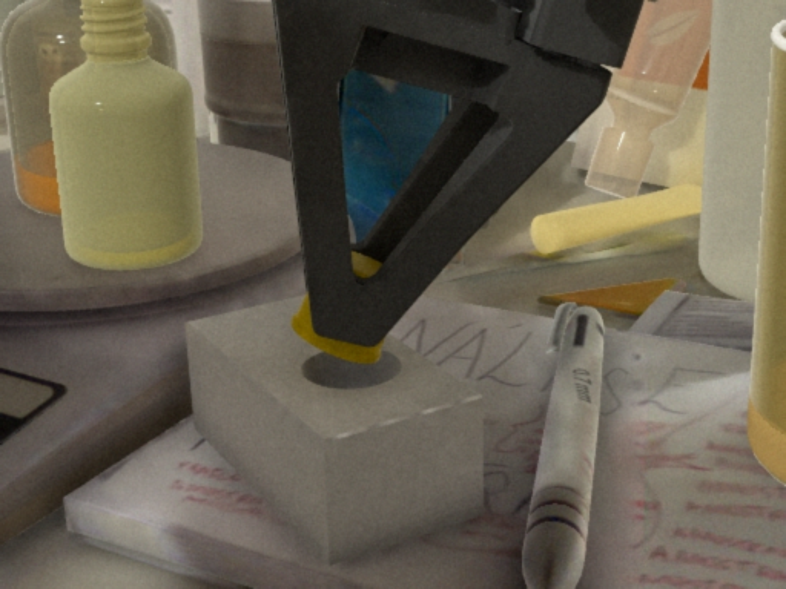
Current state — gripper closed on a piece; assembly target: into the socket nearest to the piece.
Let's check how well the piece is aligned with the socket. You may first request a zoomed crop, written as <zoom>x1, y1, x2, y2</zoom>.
<zoom>260, 210, 470, 420</zoom>
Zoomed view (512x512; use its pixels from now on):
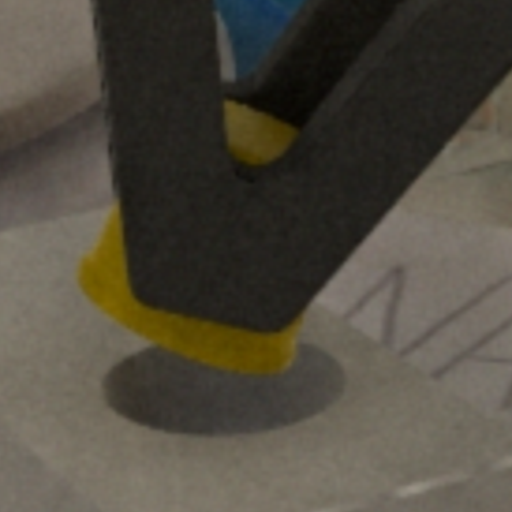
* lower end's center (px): [183, 317]
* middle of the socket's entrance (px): [224, 382]
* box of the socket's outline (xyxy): [101, 333, 346, 435]
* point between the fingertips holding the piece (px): [195, 273]
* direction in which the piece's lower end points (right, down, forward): [-0.39, 0.88, 0.25]
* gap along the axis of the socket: 7.2 mm
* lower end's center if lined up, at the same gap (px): [221, 312]
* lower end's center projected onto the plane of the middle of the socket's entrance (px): [187, 388]
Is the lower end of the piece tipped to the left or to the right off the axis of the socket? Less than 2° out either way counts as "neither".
left
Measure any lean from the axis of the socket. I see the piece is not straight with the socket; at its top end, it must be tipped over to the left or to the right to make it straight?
It must be tipped to the left.
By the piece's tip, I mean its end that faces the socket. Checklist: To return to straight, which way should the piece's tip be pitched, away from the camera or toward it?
The tip should be pitched 5° away from the camera.
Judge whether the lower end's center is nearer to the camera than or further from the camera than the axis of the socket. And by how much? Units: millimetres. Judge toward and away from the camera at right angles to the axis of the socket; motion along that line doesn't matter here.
0.8 mm nearer
